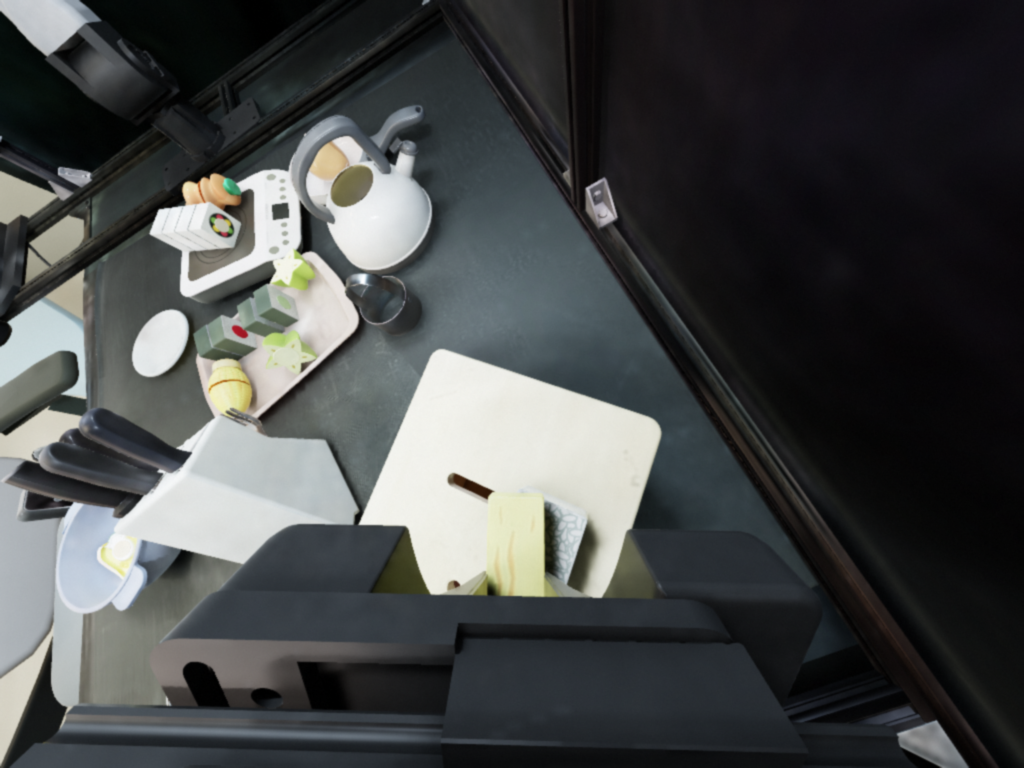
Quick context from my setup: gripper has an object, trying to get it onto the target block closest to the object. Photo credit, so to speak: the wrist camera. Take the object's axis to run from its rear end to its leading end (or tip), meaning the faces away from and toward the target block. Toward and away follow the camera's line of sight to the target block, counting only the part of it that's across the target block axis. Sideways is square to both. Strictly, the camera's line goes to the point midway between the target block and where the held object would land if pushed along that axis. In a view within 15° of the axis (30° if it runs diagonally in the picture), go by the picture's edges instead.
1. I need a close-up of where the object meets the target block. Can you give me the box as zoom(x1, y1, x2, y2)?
zoom(370, 360, 700, 690)
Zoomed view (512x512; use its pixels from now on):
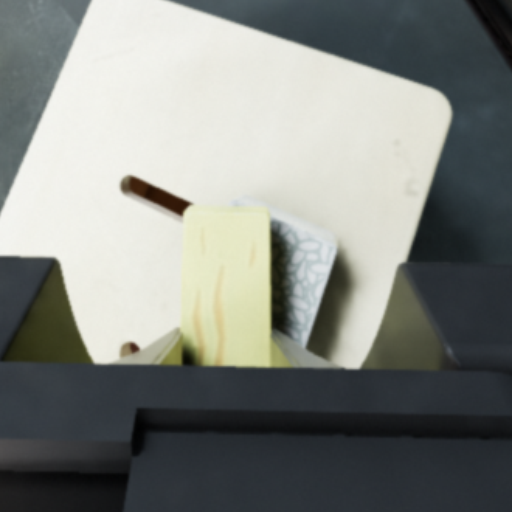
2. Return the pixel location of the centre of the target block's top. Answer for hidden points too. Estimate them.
(243, 334)
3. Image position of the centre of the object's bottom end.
(227, 340)
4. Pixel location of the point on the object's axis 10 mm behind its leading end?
(225, 356)
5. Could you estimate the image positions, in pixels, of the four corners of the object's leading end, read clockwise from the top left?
(187, 204), (269, 206), (271, 493), (181, 488)
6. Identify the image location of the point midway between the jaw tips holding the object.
(222, 342)
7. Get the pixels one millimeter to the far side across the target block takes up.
3.4
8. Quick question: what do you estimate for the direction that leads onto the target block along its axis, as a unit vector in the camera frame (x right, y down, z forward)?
[0.24, 0.22, 0.95]
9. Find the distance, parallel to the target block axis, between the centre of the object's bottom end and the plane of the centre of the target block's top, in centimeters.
0.7 cm
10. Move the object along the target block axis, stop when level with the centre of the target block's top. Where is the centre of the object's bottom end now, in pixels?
(232, 332)
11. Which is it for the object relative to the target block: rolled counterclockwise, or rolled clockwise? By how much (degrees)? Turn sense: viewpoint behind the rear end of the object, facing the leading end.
Counterclockwise, 20°
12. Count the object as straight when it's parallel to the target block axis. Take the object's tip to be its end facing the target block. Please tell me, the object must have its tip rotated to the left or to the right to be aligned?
To the right.
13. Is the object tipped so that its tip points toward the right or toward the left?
Its tip points toward the left.
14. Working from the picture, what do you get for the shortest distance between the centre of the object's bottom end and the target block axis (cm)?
0.4 cm
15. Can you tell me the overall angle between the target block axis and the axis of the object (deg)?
10°
